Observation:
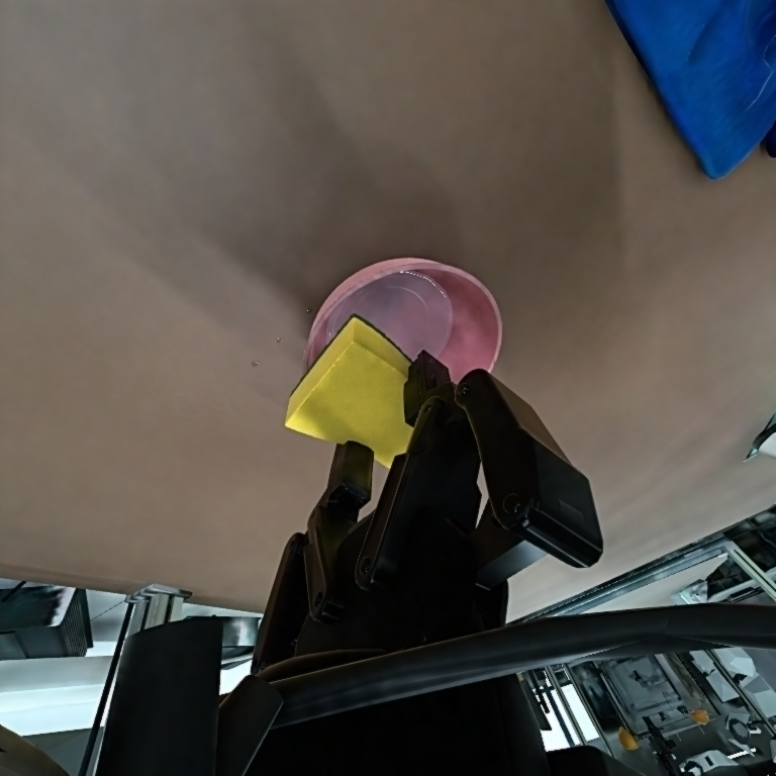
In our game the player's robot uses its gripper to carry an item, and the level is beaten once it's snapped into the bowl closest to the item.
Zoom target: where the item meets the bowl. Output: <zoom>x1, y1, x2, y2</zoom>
<zoom>190, 160, 660, 630</zoom>
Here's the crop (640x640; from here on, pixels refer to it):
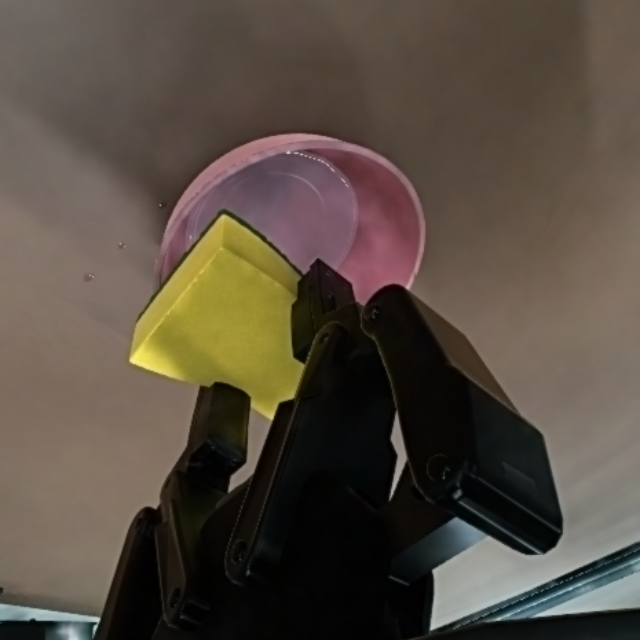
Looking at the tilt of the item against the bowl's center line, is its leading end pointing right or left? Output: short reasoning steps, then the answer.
Leading end at (266, 315)
30 mm back along its center line: (273, 361)
If it were straight, that would be at (283, 361)
The difference has a component of 9.3 px left
At about 2.34 px/mm, that's 9.3 / 2.34 = 4.0 mm
Its tail end leans asin(4.0 / 30) = 8° that way, so its leading end points right
Answer: right
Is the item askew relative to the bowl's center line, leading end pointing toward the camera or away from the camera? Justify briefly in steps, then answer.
Leading end at (266, 315)
30 mm back along its center line: (273, 361)
If it were straight, that would be at (283, 361)
The difference has a component of 3.6 px toward the camera
At about 1.53 px/mm, that's 3.6 / 1.53 = 2.4 mm
Its tail end leans asin(2.4 / 30) = 5° that way, so its leading end points away from the camera
Answer: away
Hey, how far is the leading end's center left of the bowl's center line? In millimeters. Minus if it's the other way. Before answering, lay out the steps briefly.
Leading end at (266, 315), bowl at (296, 281)
Gap along the axis ≈ 11.0 mm
Pushed straight in, it lands at (261, 301)
Its miss has a component of 40.0 px left
Scale that way ≈ 2.04 px/mm
Offset = 40.0 / 2.04 = 19.6 mm
Answer: 19.6
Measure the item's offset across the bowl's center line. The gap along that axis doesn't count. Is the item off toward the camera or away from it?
away
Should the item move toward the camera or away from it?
toward
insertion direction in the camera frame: [-0.24, -0.64, 0.73]
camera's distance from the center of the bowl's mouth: 21.7 cm
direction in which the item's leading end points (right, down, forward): [-0.09, -0.63, 0.77]
